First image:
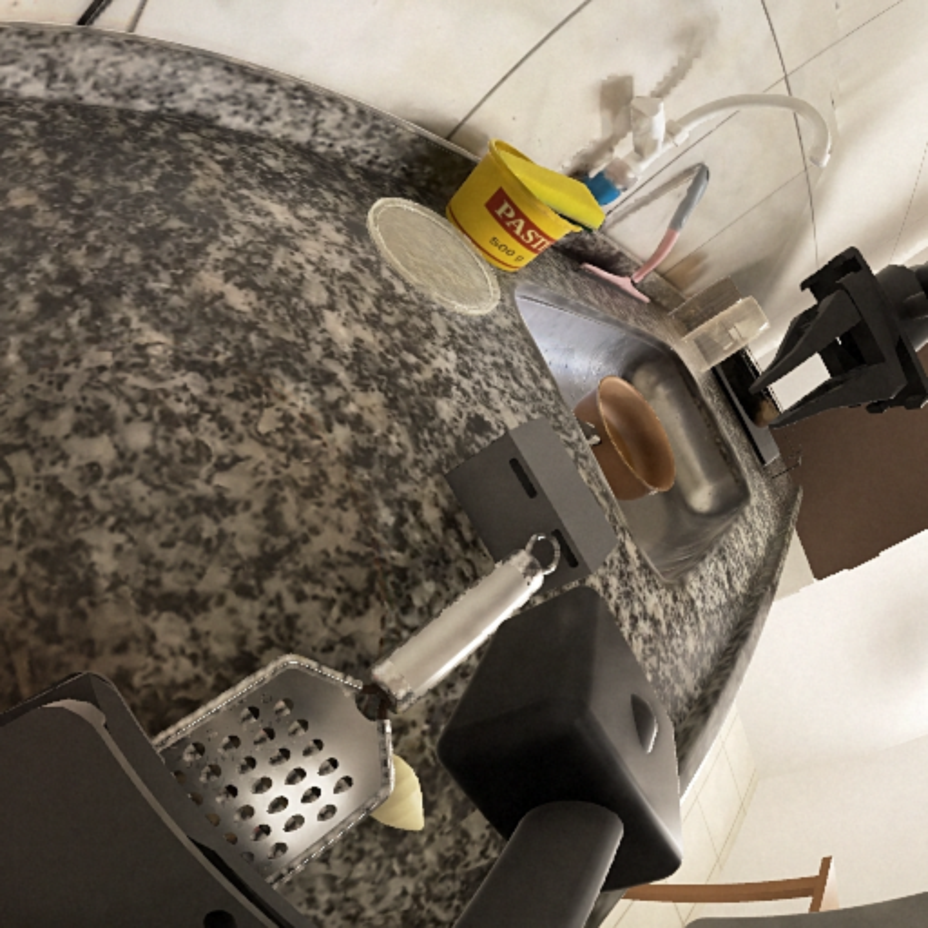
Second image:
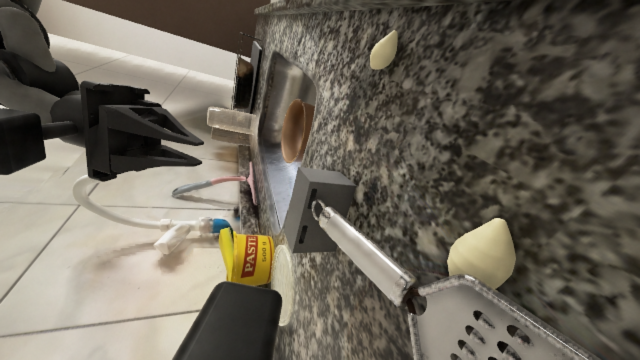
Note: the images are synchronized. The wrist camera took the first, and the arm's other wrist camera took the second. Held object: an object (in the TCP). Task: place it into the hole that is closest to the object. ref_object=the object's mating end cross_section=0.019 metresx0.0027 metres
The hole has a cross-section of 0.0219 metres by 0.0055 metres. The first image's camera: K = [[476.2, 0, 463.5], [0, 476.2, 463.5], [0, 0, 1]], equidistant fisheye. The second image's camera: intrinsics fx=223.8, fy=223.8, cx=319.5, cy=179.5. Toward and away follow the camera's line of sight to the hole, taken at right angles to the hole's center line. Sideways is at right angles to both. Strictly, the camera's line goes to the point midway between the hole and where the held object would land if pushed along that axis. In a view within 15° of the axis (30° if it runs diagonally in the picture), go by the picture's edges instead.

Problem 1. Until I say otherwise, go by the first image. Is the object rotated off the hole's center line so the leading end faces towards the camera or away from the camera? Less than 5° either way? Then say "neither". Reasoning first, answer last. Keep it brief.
Leading end at (556, 540)
50 mm back along its center line: (494, 598)
If it were straight, that would be at (502, 589)
The difference has a component of 12.7 px away from the camera
At about 1.72 px/mm, that's 12.7 / 1.72 = 7.4 mm
Its rear end leans asin(7.4 / 50) = 9° that way, so its leading end points towards the camera
Answer: Towards
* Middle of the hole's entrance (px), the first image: (564, 548)
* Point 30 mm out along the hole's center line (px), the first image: (536, 577)
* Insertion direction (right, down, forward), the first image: [0.58, -0.27, 0.77]
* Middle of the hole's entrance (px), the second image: (312, 198)
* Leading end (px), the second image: (312, 204)
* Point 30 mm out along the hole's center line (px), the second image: (324, 215)
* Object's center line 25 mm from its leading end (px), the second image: (326, 216)
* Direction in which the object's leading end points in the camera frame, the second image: [-0.49, -0.35, 0.80]
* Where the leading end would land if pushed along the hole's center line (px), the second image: (312, 204)
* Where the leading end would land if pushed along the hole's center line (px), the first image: (556, 540)

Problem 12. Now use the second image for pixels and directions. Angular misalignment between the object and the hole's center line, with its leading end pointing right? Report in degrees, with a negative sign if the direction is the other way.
-8
